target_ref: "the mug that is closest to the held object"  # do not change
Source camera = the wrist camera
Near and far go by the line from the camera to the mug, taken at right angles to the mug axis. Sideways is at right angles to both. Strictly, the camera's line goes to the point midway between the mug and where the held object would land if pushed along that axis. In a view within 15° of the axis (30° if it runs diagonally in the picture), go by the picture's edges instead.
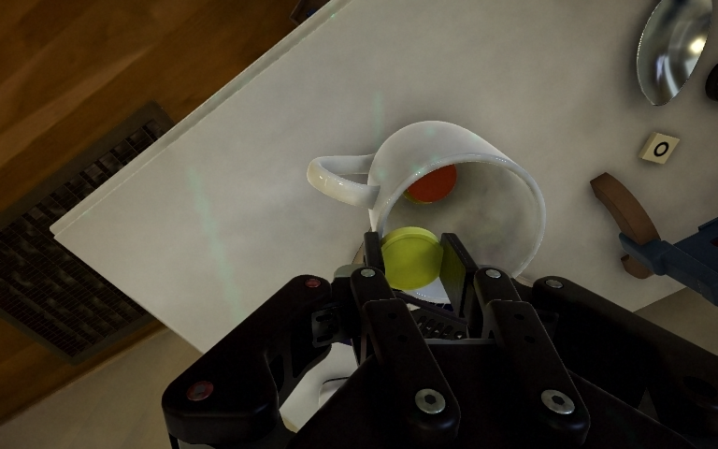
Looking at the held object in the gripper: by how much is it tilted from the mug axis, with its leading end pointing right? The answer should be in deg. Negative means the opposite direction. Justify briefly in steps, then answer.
Leading end at [407, 256]
10 mm back along its center line: [411, 269]
If it were straight, that would be at [411, 268]
The difference has a component of 1.1 px left
At about 2.23 px/mm, that's 1.1 / 2.23 = 0.5 mm
Its tail end leans asin(0.5 / 10) = 3° that way, so its leading end points right
Final answer: 3
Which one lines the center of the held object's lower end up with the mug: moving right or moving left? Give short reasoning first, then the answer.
Leading end at [407, 256], mug at [460, 237]
Gap along the axis ≈ 5.5 mm
Pushed straight in, it lands at [405, 249]
Its miss has a component of 55.0 px left
Scale that way ≈ 2.1 px/mm
Offset = 55.0 / 2.1 = 26.2 mm
Final answer: Right
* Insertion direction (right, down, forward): [-0.06, -0.46, 0.88]
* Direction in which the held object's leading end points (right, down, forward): [-0.03, -0.51, 0.86]
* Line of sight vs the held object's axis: 37°
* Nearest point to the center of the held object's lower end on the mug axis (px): [464, 243]
